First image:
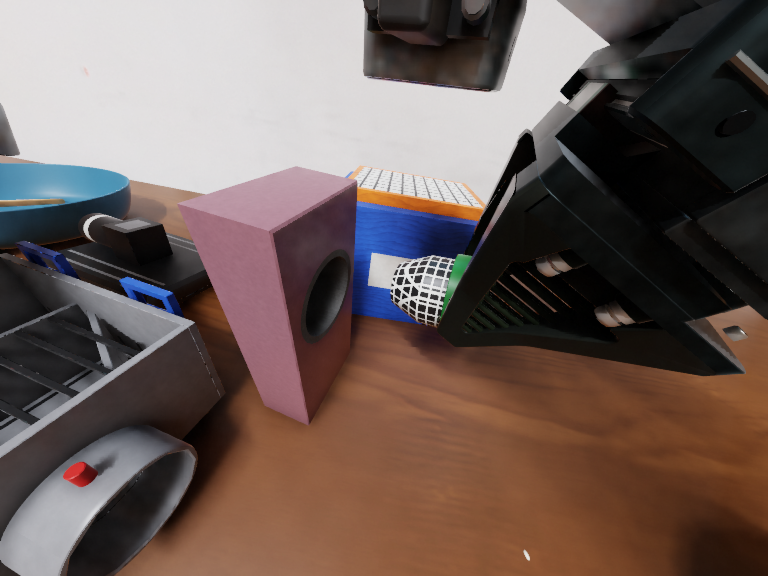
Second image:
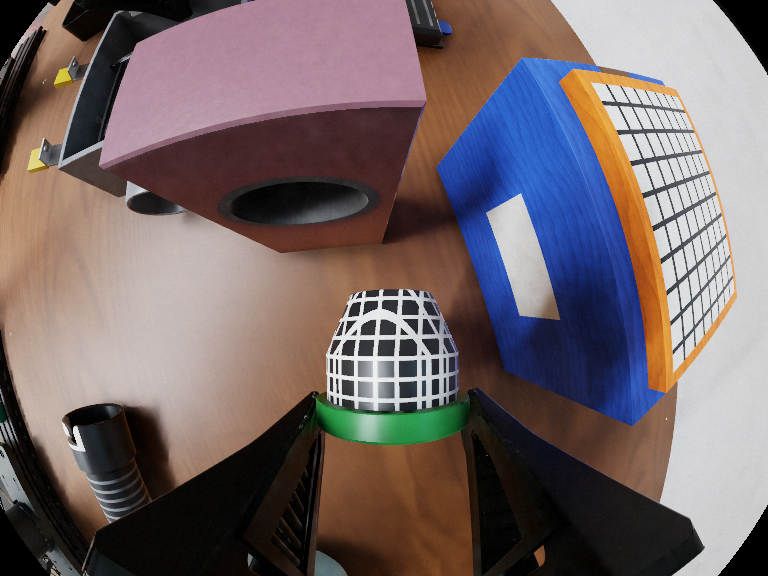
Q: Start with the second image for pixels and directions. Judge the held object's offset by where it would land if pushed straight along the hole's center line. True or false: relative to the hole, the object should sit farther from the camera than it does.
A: True
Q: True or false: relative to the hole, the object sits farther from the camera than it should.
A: False
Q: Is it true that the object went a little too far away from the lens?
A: No
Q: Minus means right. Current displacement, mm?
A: -26.5 mm
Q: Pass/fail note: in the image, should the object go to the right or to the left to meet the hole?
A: To the left
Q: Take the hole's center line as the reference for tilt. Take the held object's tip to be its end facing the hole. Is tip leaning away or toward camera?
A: away
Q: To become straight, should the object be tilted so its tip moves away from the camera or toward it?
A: It should be tilted so its tip moves toward the camera.
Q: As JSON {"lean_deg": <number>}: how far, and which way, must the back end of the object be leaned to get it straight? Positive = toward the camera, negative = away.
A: {"lean_deg": -8.5}
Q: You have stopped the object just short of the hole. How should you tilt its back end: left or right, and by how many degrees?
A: Right, 5.2°
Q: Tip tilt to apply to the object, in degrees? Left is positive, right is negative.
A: +5.2°
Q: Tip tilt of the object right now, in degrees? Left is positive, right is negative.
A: -5.2°
